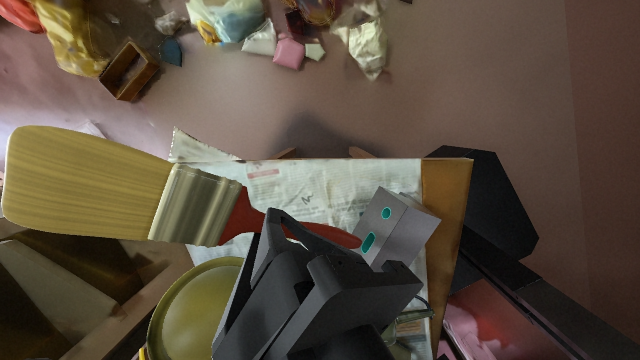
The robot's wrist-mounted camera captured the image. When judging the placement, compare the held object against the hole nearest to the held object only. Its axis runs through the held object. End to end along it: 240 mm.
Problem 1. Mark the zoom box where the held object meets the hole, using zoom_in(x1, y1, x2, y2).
zoom_in(320, 200, 420, 300)
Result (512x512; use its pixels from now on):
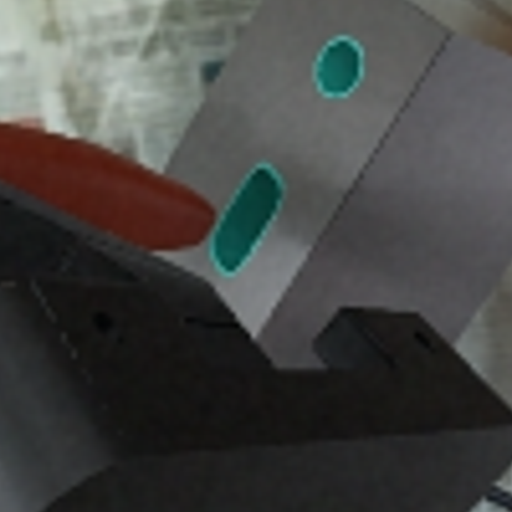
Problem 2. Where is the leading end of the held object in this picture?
(209,225)
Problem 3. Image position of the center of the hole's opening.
(245,219)
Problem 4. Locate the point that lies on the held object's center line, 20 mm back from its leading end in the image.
(142,211)
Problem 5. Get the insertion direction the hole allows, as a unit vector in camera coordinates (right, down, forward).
[0.86, 0.33, 0.38]
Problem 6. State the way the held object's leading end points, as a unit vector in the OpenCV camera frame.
[0.81, 0.32, 0.50]
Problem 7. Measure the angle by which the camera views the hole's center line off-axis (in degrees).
49
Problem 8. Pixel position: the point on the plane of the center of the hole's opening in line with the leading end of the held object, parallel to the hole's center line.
(237,232)
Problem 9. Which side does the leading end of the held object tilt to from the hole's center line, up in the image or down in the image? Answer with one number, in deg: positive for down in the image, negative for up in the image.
-2
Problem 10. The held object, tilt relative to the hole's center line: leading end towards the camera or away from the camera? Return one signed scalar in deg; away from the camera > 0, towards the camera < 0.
7
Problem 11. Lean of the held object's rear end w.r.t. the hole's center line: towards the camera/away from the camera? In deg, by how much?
7 degrees towards
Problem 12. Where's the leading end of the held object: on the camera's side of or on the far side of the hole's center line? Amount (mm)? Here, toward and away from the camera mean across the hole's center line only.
1.8 mm to the far side
